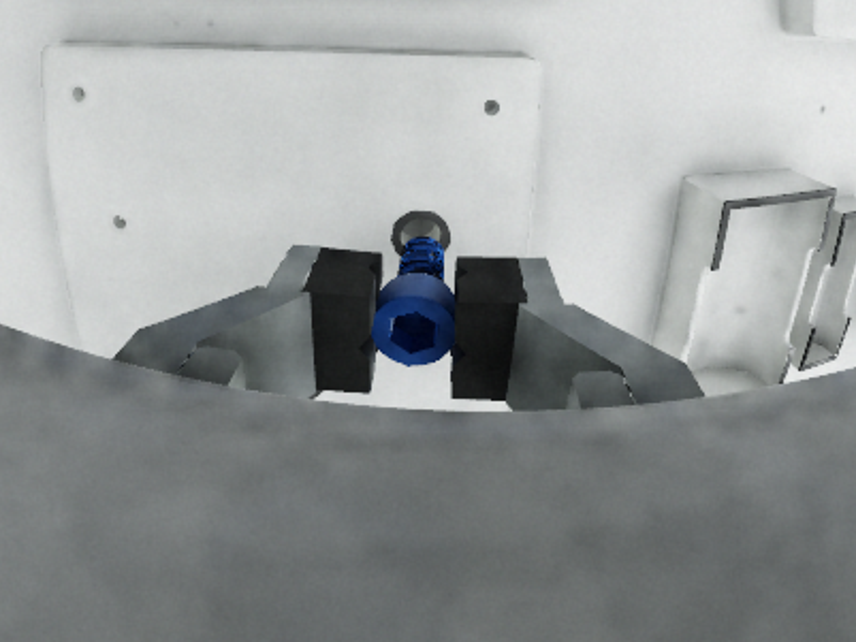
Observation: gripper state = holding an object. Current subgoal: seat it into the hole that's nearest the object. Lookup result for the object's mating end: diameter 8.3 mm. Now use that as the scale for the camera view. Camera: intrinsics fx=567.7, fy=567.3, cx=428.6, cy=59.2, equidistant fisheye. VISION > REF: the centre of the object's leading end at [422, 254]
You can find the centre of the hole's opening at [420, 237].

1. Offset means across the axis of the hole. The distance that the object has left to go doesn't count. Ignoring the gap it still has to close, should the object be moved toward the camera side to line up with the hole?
No
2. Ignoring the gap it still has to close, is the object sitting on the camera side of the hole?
Yes
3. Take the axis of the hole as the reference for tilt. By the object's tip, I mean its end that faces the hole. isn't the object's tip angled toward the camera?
no
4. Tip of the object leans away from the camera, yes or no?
Yes
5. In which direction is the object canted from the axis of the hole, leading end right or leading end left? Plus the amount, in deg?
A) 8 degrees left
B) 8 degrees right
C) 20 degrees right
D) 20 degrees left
B
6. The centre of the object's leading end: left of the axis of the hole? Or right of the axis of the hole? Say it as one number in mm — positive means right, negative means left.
0
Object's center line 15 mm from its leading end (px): [418, 289]
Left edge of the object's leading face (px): [401, 257]
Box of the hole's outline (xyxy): [400, 218, 441, 255]
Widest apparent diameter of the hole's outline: 41 px
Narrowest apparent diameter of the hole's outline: 37 px
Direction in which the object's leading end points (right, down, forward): [0.04, -0.08, 1.00]
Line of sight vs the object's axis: 25 degrees
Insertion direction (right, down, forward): [-0.10, -0.10, 0.99]
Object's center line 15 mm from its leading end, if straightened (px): [430, 291]
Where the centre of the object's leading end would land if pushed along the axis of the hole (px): [417, 227]
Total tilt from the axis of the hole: 8 degrees
